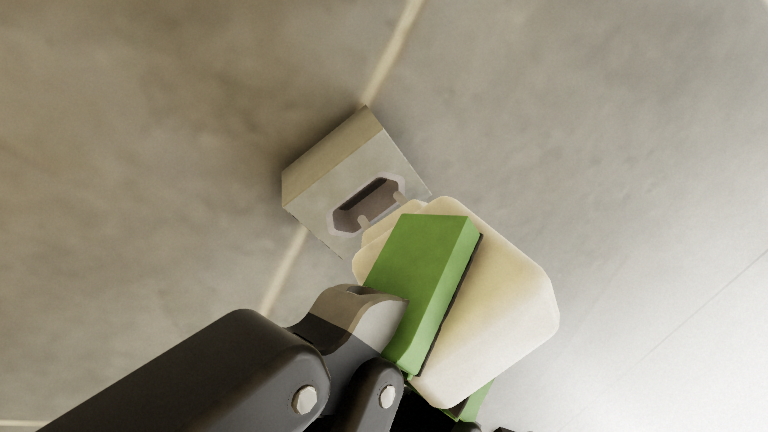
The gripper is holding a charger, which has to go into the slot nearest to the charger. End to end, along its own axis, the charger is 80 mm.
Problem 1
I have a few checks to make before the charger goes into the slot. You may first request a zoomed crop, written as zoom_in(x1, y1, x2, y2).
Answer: zoom_in(270, 42, 660, 432)
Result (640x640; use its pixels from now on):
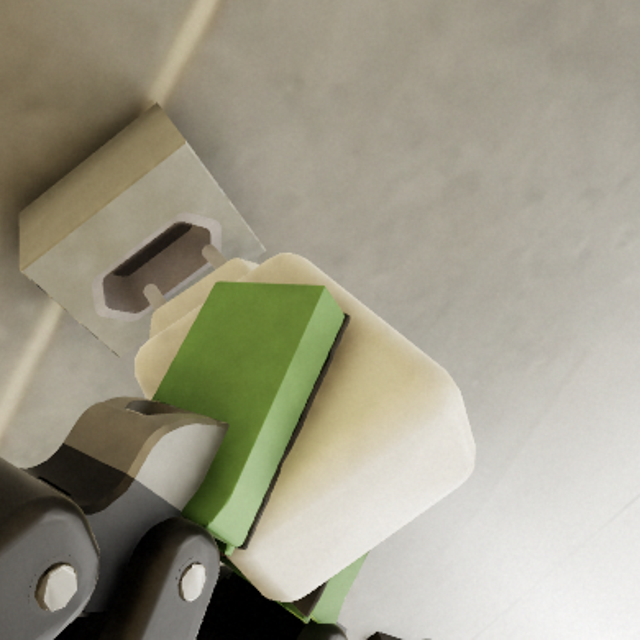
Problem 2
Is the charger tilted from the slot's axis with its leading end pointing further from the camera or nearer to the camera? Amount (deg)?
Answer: further, 1°
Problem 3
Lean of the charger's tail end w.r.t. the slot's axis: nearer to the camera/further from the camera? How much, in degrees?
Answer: nearer, 1°
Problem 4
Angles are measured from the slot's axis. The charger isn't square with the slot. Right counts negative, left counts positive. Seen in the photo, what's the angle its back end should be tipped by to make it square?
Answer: 7°
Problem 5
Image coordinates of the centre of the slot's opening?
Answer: (157, 269)
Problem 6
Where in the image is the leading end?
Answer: (179, 270)
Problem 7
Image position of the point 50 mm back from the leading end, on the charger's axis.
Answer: (270, 385)
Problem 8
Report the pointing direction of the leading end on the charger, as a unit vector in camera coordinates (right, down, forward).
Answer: [-0.35, -0.45, 0.82]
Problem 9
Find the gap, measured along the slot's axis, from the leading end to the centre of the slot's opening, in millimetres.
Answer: 3 mm
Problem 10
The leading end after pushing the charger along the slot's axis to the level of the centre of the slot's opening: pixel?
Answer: (177, 265)
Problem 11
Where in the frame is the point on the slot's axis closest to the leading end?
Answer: (159, 274)
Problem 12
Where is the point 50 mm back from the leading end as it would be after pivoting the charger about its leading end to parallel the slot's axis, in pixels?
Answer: (241, 404)
